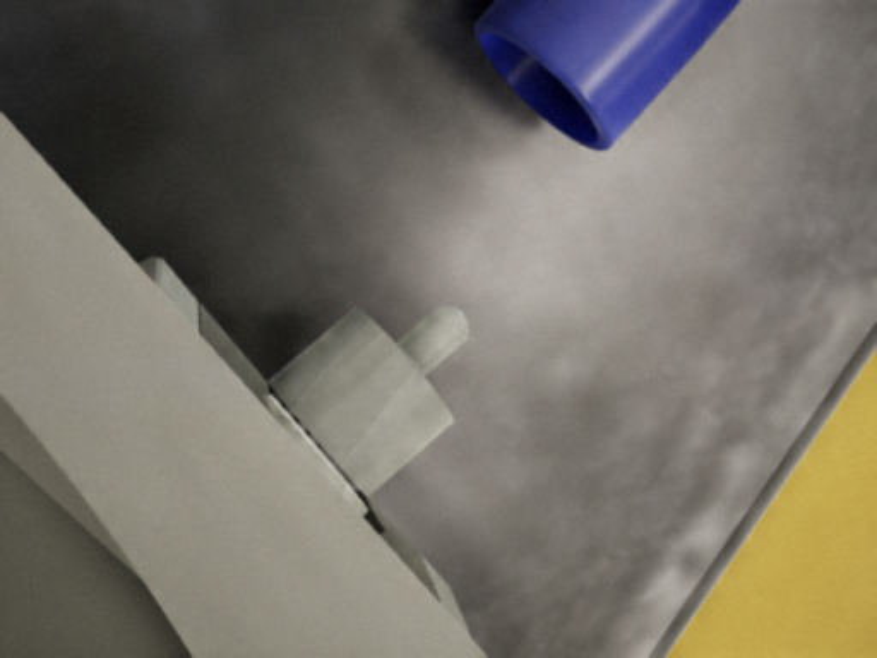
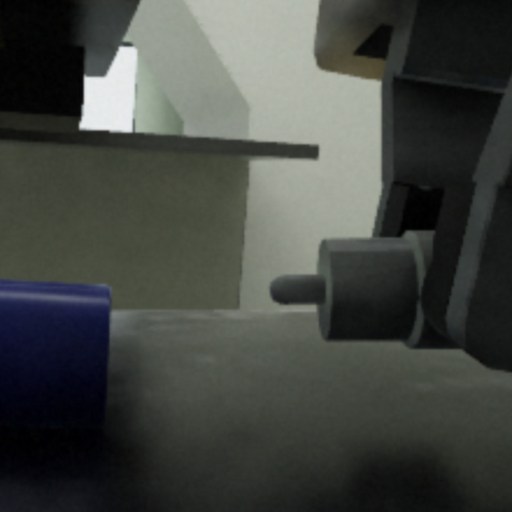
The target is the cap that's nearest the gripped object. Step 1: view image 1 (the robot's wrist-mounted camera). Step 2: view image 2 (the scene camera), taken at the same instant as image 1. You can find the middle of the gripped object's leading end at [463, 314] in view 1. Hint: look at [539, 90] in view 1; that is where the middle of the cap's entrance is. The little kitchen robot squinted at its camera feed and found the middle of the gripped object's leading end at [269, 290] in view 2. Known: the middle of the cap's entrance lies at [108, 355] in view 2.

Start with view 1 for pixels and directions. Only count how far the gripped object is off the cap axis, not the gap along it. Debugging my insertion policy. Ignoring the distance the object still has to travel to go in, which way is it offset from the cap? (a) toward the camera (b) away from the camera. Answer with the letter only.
a

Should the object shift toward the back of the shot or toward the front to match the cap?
Toward the back

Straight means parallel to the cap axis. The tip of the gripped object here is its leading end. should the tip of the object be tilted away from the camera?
no

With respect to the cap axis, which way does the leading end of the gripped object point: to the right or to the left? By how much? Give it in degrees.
Right, 7 degrees

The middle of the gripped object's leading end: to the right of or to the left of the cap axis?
Right

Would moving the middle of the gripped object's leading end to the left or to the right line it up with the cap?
Left
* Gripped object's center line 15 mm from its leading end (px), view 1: [340, 419]
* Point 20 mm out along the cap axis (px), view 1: [403, 240]
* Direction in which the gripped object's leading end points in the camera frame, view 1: [0.75, -0.64, 0.15]
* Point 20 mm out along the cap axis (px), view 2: [263, 361]
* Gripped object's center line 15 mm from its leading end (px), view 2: [381, 289]
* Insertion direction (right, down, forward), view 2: [-1.00, -0.05, -0.09]
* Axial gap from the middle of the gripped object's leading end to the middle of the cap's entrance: 22 mm
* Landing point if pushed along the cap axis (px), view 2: [111, 282]
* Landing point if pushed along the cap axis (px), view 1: [617, 143]
